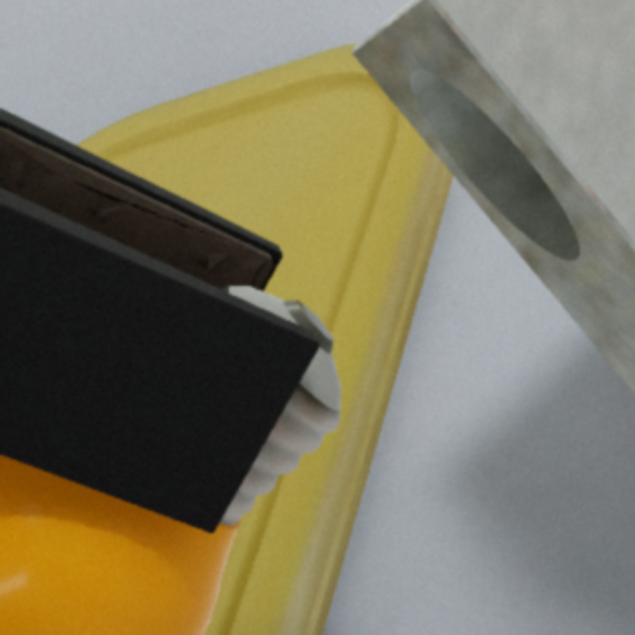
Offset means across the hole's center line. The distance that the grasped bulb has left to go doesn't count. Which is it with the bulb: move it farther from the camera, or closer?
Move it farther from the camera, 4 mm.

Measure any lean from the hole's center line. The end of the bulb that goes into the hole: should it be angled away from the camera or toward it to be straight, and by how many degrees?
Away from the camera, 13°

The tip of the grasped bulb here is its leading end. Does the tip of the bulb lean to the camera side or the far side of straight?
It leans to the camera side, by 13°.
